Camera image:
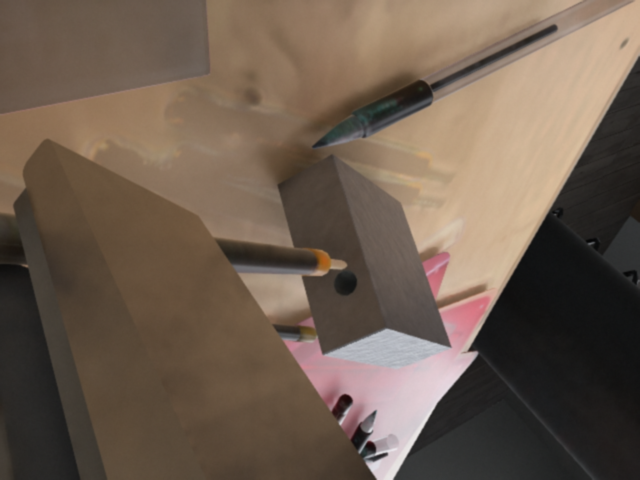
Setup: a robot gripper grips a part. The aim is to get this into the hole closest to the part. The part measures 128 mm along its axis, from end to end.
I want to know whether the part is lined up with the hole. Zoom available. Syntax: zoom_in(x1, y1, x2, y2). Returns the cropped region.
zoom_in(250, 210, 350, 310)
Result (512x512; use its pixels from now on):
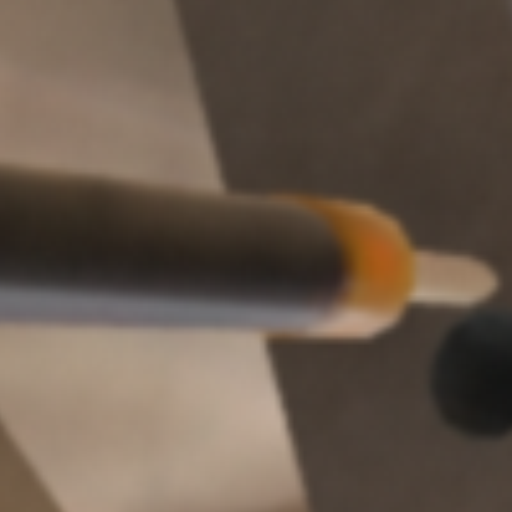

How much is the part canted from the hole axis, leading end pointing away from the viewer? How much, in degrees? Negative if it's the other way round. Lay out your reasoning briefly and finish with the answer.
If it were straight, the part would be seen about 31° from end-on
It's seen about 17° from end-on
Its back end leans 31 - 17 = 14° toward the viewer, so its leading end points away from the viewer
Final answer: 14

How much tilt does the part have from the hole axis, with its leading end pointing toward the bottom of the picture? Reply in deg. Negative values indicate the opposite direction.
-6

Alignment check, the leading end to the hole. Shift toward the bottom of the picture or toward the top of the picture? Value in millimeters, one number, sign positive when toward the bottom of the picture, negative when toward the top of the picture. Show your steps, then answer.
Leading end at [488, 282], hole at [488, 373]
Gap along the axis ≈ 2.0 mm
Pushed straight in, it lands at [506, 290]
Its miss has a component of 83.7 px toward the top of the picture
Scale that way ≈ 19.44 px/mm
Offset = 83.7 / 19.44 = 4.3 mm
Final answer: 4.3
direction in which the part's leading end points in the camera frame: [0.33, 0.06, 0.94]
